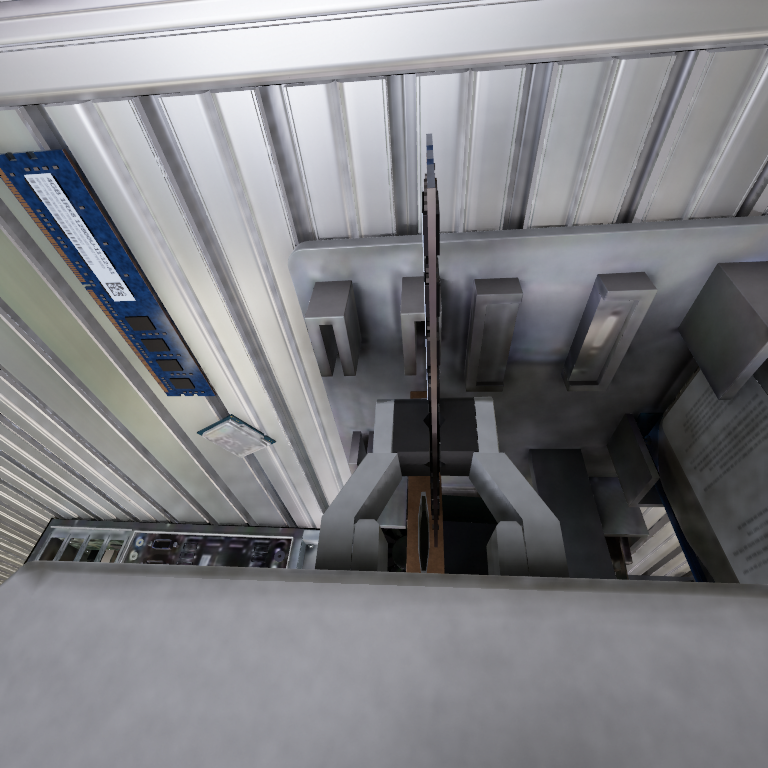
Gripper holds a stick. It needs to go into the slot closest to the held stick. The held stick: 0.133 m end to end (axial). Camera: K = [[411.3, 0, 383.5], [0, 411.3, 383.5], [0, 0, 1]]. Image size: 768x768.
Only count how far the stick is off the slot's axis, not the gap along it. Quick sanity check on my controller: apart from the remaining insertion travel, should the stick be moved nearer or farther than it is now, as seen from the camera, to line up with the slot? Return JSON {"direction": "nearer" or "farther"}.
{"direction": "nearer"}
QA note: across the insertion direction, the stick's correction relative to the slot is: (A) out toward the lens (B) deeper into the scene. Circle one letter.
A
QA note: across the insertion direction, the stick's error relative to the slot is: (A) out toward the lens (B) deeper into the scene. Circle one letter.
B
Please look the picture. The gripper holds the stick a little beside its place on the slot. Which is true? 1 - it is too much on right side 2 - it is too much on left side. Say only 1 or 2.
1
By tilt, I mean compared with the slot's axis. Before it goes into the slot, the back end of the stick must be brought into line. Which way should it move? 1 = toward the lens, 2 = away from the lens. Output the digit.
1
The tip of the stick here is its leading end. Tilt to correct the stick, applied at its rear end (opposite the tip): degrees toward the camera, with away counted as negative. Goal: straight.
4°
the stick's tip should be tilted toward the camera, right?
no
